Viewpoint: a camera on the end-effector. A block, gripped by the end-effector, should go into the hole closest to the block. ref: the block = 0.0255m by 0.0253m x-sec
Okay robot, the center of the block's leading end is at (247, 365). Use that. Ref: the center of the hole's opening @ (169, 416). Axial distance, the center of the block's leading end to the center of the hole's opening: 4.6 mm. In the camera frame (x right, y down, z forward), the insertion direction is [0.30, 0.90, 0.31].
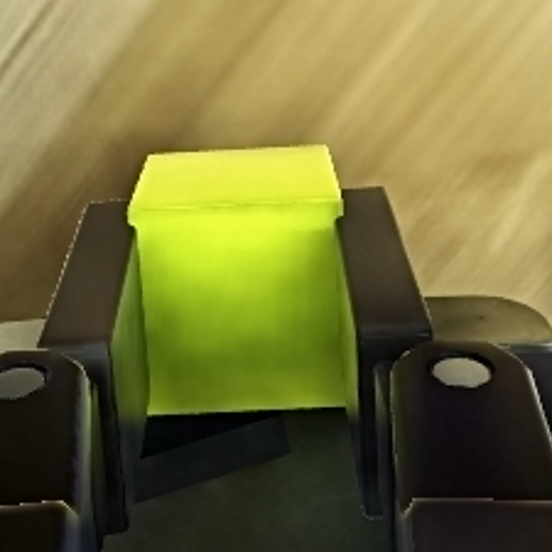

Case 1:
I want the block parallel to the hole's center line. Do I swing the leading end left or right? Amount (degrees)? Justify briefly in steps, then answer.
Leading end at (247, 365)
20 mm back along its center line: (238, 221)
If it were straight, that would be at (201, 236)
The difference has a component of 40.6 px right
At about 7.76 px/mm, that's 40.6 / 7.76 = 5.2 mm
Its tail end leans asin(5.2 / 20) = 15° that way, so its leading end points left
=> 15 degrees right
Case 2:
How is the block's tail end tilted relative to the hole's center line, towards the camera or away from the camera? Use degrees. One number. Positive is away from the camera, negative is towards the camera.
5
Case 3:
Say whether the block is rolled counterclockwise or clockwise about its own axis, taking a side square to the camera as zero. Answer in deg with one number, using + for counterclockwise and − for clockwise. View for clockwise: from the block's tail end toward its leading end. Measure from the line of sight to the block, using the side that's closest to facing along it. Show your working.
Across its leading end, its midline runs from (153, 369) to (342, 360)
Square to the camera, that would run from (152, 370) to (342, 359)
So it's rolled about 2° clockwise
=> -2
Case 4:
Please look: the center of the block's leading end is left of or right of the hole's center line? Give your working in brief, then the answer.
Leading end at (247, 365), hole at (169, 416)
Gap along the axis ≈ 4.6 mm
Pushed straight in, it lands at (257, 393)
Its miss has a component of 90.9 px right
Scale that way ≈ 7.45 px/mm
Offset = 90.9 / 7.45 = 12.2 mm
=> Right
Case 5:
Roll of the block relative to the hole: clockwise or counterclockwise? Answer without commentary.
Clockwise
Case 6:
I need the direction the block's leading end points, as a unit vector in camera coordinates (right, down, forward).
[0.06, 0.98, 0.19]
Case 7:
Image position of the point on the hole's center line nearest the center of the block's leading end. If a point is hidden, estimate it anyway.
(158, 389)
